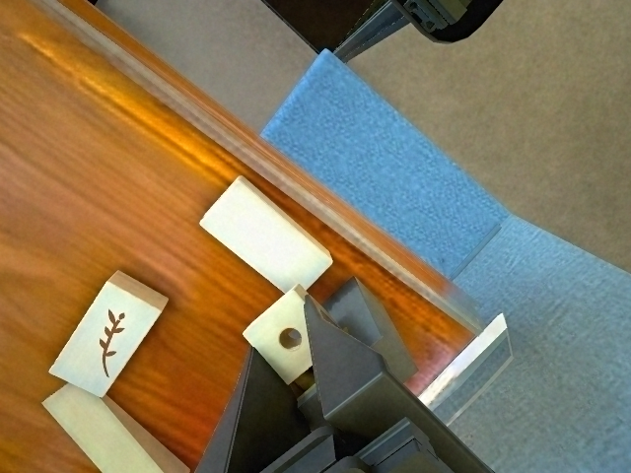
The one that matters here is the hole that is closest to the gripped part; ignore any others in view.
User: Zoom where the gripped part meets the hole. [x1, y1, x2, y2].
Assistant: [230, 290, 370, 430]
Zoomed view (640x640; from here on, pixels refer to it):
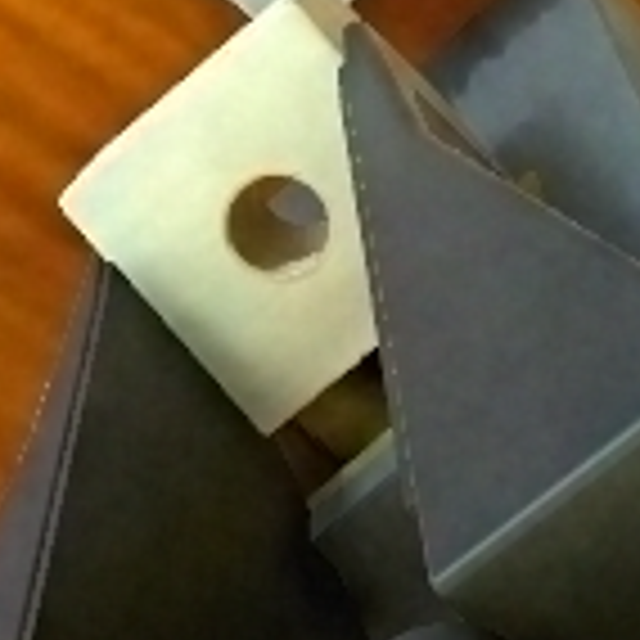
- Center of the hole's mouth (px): (399,356)
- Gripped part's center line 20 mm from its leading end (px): (255,158)
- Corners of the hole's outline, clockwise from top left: (274,407), (509,201), (539,299), (281,522)
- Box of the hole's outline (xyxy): [274, 201, 539, 522]
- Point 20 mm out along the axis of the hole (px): (254,232)
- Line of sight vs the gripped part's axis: 78.4°
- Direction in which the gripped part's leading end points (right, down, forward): [0.66, 0.75, -0.01]
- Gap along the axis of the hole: 3.5 mm
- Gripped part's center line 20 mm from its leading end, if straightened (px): (246,188)
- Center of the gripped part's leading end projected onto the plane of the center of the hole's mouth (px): (416,335)
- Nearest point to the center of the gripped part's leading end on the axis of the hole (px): (374,335)
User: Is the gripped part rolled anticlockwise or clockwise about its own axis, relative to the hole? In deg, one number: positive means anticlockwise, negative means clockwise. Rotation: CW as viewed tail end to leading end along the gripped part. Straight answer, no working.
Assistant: -0.8
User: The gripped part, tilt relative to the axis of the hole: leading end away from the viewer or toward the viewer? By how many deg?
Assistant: 15.6° toward
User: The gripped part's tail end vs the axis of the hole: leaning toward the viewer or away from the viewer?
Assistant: Away
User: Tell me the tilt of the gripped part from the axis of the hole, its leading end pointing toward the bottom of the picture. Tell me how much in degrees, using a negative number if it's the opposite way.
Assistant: 7.9
